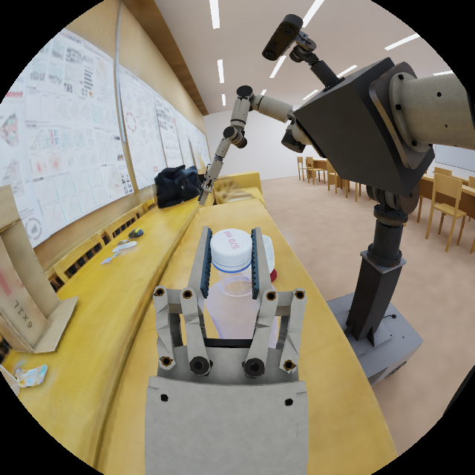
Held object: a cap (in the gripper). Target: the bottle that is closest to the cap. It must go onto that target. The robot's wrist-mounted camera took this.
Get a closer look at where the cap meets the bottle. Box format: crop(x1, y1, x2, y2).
crop(180, 210, 280, 310)
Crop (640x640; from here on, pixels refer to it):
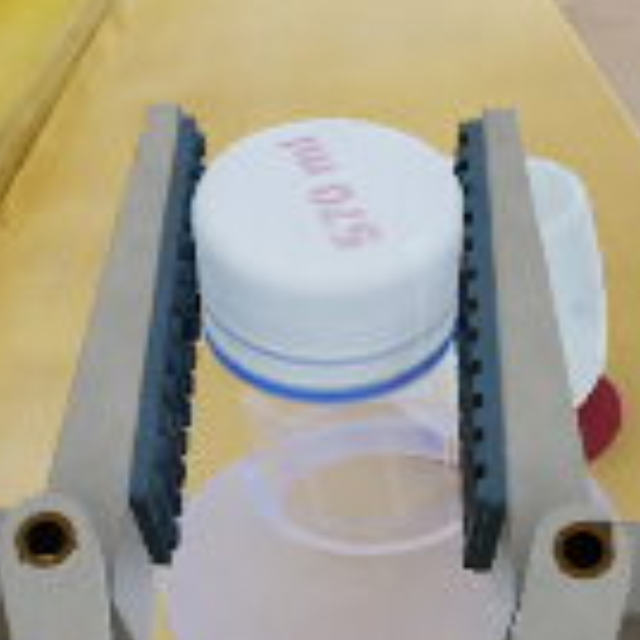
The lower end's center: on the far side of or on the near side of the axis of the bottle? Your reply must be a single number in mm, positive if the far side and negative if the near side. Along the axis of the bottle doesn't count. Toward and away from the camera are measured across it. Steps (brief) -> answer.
Lower end at (330, 313), bottle at (340, 364)
Gap along the axis ≈ 5.9 mm
Pushed straight on, it lands at (338, 350)
Its miss has a component of 14.3 px to the far side
Scale that way ≈ 3.96 px/mm
Offset = 14.3 / 3.96 = 3.6 mm
Answer: +3.6
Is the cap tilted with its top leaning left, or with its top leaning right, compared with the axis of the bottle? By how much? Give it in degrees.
Right, 8 degrees
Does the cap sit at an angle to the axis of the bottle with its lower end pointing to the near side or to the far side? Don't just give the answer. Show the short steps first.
If it were straight, the cap would be seen about 60° from end-on
It's seen about 47° from end-on
Its top leans 60 - 47 = 13° to the near side, so its lower end points to the far side
Answer: Far side
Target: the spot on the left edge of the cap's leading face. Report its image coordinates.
(202, 327)
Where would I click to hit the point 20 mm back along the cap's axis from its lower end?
(328, 194)
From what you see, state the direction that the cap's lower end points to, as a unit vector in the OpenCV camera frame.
[-0.01, 0.80, 0.60]
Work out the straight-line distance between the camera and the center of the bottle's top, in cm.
15.9 cm
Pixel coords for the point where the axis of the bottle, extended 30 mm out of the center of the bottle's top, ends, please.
(296, 159)
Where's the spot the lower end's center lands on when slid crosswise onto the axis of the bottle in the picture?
(332, 327)
